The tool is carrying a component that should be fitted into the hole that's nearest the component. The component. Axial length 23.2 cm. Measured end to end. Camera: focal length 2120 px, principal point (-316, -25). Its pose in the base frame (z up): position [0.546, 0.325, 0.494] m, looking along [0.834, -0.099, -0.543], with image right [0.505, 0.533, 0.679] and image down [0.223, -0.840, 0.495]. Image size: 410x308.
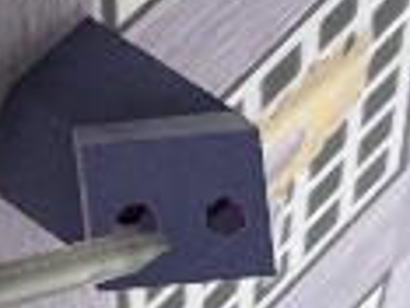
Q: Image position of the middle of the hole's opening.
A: (136, 225)
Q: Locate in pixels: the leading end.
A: (162, 242)
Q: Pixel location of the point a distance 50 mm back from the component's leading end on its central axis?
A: (34, 274)
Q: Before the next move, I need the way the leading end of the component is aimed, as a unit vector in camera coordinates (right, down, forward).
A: [0.54, 0.02, 0.84]
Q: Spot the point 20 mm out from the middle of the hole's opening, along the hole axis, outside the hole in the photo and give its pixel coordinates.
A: (145, 243)
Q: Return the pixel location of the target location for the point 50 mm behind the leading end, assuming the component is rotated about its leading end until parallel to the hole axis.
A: (192, 299)
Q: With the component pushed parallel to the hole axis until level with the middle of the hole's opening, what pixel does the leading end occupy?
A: (149, 218)
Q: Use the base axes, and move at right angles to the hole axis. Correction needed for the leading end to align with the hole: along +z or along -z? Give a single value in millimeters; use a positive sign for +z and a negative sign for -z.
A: -1
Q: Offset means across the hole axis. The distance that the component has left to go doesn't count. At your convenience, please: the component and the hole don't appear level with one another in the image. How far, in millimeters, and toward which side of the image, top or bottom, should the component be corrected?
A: Toward the bottom, 1 mm
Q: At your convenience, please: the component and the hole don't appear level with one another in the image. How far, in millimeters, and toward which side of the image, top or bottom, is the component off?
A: Toward the top, 1 mm
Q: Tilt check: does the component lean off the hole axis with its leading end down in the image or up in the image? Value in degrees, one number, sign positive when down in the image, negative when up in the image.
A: 2
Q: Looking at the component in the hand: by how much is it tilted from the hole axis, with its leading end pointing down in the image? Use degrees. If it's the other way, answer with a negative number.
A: 2
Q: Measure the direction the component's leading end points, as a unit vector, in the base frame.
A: [0.98, 0.19, -0.08]
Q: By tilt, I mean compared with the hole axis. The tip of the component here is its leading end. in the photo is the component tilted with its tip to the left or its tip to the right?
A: right
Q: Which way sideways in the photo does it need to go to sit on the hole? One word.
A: left
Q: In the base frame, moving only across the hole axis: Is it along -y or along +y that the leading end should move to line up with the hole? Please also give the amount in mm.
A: -y, 2 mm
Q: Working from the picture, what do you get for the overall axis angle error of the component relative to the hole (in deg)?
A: 25°
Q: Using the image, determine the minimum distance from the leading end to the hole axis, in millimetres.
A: 2 mm
